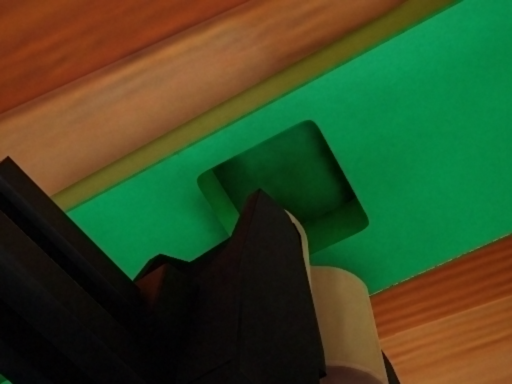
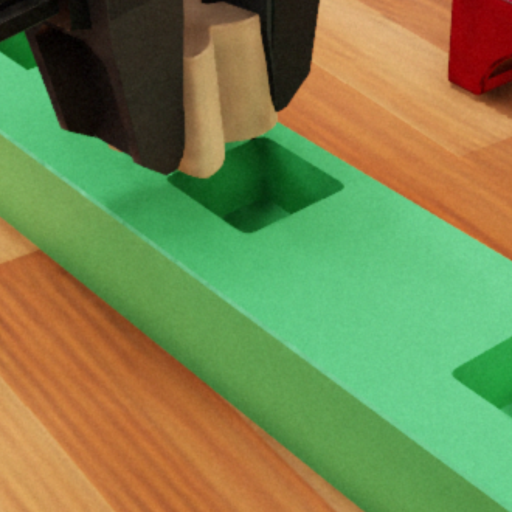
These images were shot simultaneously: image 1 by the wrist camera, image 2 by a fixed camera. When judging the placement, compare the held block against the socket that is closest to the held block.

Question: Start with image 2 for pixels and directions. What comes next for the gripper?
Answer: Tilt the held block's rear end 4° to the right, pivoting on its leading end. Turn it 14° clockwise, as seen from its rear end. Move the held block 11.7 mm to the right. Then slide it straight in.
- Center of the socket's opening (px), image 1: x=283, y=202
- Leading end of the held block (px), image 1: x=277, y=284
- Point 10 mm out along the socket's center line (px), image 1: x=285, y=224
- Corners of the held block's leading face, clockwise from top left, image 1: x=183, y=279, x=282, y=201, x=370, y=288, x=272, y=355
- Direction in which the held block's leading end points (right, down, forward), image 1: [0.04, -0.45, 0.89]
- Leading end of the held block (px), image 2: x=194, y=135
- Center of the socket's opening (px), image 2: x=255, y=182
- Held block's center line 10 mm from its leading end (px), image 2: x=188, y=90
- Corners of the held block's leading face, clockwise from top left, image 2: x=104, y=148, x=183, y=93, x=283, y=122, x=205, y=182
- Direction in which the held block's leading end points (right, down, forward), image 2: [0.11, 0.87, 0.49]
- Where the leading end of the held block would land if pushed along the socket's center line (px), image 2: x=195, y=185
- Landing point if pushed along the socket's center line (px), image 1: x=276, y=254
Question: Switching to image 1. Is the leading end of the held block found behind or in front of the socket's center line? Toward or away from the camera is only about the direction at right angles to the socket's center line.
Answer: Behind
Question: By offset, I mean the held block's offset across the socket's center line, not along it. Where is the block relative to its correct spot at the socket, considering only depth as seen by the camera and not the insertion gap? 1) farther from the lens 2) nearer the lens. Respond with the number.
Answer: 1
